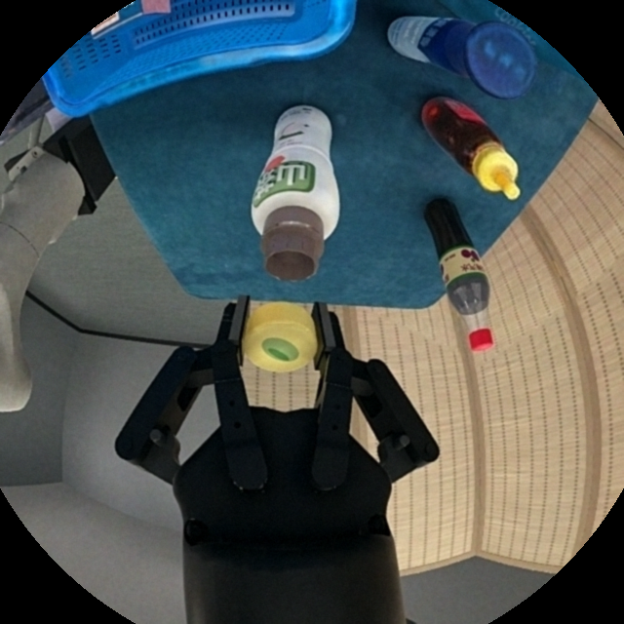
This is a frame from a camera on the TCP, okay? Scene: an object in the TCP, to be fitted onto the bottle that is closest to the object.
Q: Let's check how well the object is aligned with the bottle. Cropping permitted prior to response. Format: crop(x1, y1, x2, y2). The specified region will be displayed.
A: crop(210, 230, 390, 410)
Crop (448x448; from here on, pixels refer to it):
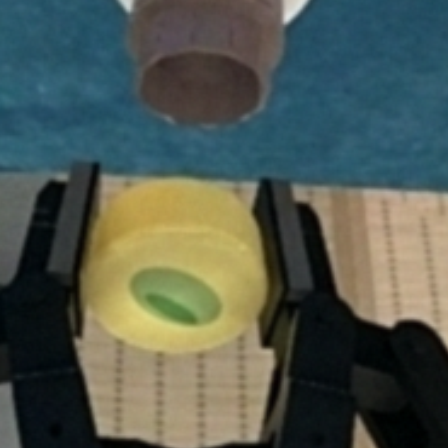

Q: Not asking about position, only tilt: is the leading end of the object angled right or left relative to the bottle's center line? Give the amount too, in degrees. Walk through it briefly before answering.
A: Leading end at (176, 243)
10 mm back along its center line: (176, 272)
If it were straight, that would be at (173, 283)
The difference has a component of 2.3 px right
At about 4.35 px/mm, that's 2.3 / 4.35 = 0.5 mm
Its rear end leans asin(0.5 / 10) = 3° that way, so its leading end points left
Answer: 3° left

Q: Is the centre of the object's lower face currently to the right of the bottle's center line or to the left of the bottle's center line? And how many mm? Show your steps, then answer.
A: Leading end at (176, 243), bottle at (201, 91)
Gap along the axis ≈ 36.5 mm
Pushed straight on, it lands at (186, 115)
Its miss has a component of 12.9 px left
Scale that way ≈ 3.88 px/mm
Offset = 12.9 / 3.88 = 3.3 mm
Answer: 3.3 mm left

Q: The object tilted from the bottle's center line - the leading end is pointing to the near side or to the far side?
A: far side

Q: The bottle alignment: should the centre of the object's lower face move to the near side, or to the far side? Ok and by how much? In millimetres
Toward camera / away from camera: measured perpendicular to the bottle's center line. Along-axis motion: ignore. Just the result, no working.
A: 11.5 mm to the near side

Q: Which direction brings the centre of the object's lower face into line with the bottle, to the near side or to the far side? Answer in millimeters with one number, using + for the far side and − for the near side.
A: -11.5
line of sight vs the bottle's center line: 54°
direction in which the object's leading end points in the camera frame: [-0.10, -0.61, 0.78]
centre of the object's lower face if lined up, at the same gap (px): (191, 225)
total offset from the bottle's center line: 12.0 mm
